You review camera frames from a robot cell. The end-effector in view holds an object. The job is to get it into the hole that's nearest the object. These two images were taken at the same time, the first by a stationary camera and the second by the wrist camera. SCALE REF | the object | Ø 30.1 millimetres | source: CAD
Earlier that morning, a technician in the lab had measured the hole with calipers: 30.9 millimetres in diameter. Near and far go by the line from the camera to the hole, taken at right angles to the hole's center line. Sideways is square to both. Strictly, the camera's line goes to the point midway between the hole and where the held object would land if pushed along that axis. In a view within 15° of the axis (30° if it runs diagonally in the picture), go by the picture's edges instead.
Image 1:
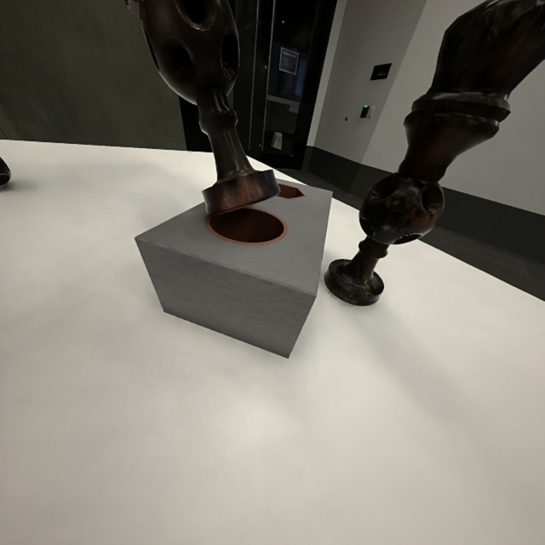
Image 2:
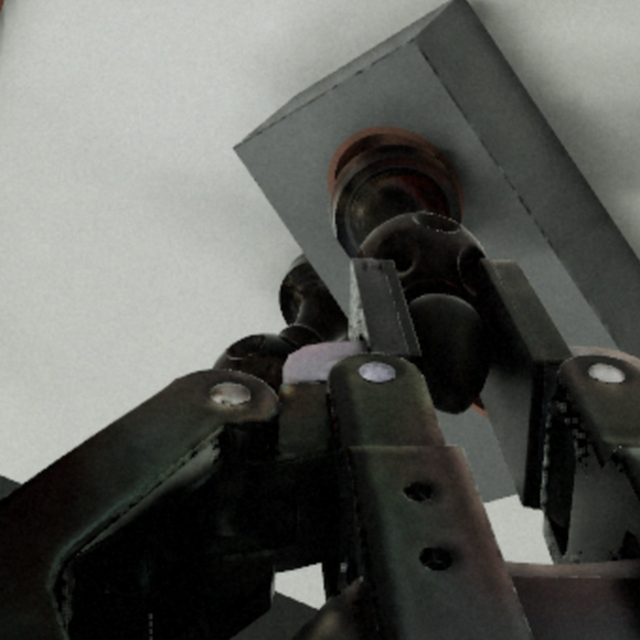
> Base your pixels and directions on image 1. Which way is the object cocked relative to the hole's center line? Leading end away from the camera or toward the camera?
toward

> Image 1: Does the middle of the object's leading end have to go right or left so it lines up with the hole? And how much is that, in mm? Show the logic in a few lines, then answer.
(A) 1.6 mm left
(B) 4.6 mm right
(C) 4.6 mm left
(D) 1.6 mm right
Leading end at (245, 204), hole at (248, 222)
Gap along the axis ≈ 6.9 mm
Pushed straight in, it lands at (244, 220)
Its miss has a component of 3.8 px left
Scale that way ≈ 2.38 px/mm
Offset = 3.8 / 2.38 = 1.6 mm
Final answer: D

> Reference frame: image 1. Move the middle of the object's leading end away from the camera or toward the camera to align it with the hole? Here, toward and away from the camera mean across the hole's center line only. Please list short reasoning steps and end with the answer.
Image 1: leading end at (245, 204), hole at (248, 222)
Image 2: leading end at (393, 205), hole at (393, 193)
Let g be the gap along the axis, d the offset away from image 1's camera, and s the offset to the right in image 1
s ≈ -1.6 mm
In image 1 it looks 6.9 mm out along the axis: 0.9 g + 0.44 d = 6.9
In image 2 it looks 1.7 mm across the axis (right is positive): 1.0 d + 0.01 s = 1.7
Solving: g = 6.8 mm, d = 1.7 mm
Final answer: toward
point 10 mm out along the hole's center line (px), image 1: (249, 198)
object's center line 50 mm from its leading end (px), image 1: (187, 26)
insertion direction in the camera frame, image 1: [-0.14, 0.75, 0.64]
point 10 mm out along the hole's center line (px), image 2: (379, 211)
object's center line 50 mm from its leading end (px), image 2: (427, 291)
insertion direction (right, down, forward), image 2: [0.42, -0.32, 0.85]
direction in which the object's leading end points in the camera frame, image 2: [-0.02, -0.17, 0.99]
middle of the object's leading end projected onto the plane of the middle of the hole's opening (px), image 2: (402, 193)

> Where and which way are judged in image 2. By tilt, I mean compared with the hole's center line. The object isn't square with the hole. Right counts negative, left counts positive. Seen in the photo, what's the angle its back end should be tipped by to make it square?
16°
